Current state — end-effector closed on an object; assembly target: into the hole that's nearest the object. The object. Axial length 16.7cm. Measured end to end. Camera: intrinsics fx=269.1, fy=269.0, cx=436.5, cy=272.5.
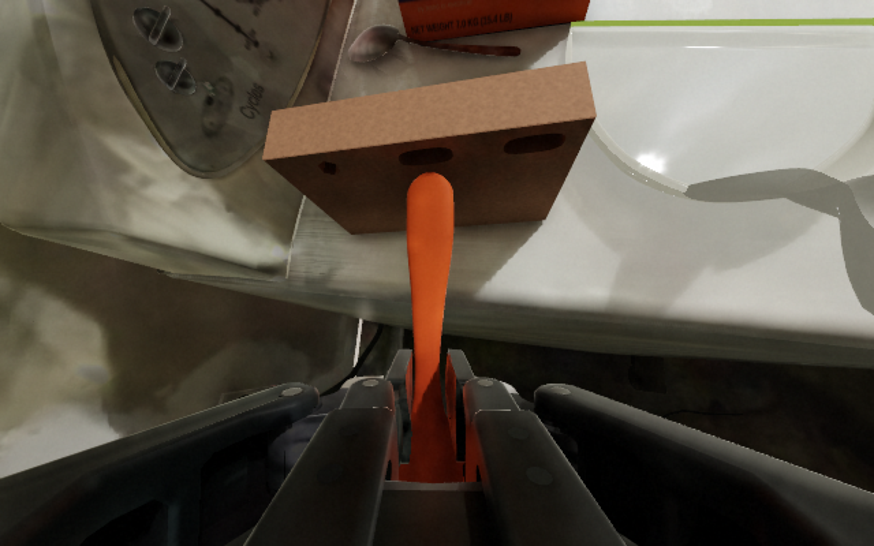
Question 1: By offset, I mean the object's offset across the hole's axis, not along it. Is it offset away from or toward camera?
Away
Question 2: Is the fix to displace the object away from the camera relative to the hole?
No
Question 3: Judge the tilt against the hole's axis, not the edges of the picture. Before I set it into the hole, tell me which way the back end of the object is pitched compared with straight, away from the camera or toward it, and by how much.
Away from the camera by 7°
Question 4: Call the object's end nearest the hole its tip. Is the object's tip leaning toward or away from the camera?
It's leaning toward the camera.
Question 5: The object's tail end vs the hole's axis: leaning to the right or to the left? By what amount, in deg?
0°
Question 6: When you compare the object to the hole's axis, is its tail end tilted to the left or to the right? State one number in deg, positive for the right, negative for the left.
0
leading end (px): (429, 175)
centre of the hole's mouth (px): (425, 157)
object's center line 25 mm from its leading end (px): (429, 224)
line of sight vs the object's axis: 61°
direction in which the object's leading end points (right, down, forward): [-0.01, -0.99, 0.16]
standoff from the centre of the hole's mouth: 6.9 mm
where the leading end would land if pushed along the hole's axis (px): (429, 163)
